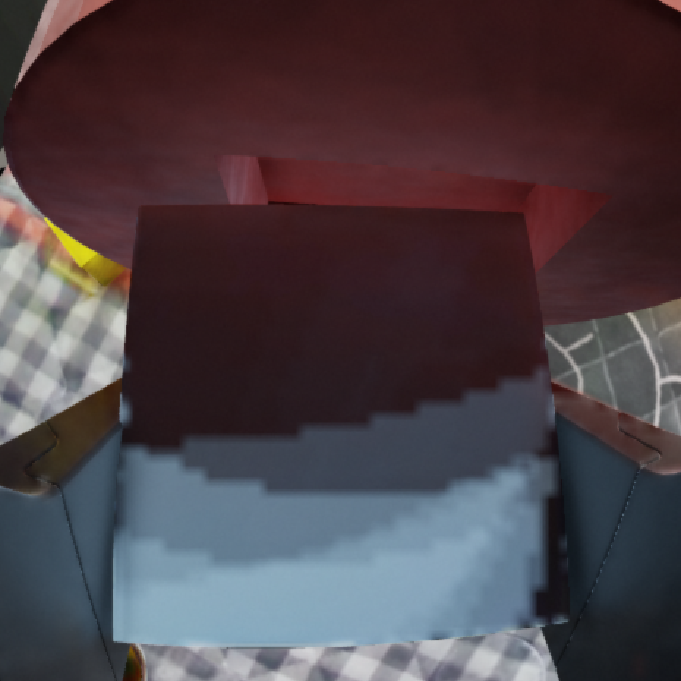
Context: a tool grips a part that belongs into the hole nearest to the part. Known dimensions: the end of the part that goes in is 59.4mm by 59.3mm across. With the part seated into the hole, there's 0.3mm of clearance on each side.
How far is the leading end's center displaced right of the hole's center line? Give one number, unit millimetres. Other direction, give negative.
-14

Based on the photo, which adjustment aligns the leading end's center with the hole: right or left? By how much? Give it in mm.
14 mm right

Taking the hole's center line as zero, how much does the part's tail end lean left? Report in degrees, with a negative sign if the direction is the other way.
-7

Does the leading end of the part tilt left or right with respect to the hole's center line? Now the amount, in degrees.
7° left

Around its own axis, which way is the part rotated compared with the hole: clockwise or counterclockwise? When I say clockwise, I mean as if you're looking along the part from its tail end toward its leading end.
Clockwise

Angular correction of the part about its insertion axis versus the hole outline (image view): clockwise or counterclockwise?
counterclockwise

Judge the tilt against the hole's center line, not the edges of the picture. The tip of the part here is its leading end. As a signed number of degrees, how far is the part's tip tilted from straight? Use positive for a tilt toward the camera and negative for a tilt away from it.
-7°

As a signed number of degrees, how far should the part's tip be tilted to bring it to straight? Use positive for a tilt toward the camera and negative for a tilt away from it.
+7°

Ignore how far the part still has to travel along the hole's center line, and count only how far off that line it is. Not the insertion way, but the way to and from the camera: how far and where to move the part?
4 mm closer to the camera
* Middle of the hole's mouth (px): [398, 242]
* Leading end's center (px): [321, 284]
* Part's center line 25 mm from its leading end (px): [325, 414]
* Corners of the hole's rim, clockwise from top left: [209, 154], [615, 194], [509, 299], [257, 276]
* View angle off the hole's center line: 69°
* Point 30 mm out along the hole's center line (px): [387, 404]
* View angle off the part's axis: 67°
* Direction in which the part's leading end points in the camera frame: [-0.01, -0.94, 0.34]
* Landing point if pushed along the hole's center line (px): [325, 244]
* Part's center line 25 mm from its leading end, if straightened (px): [308, 416]
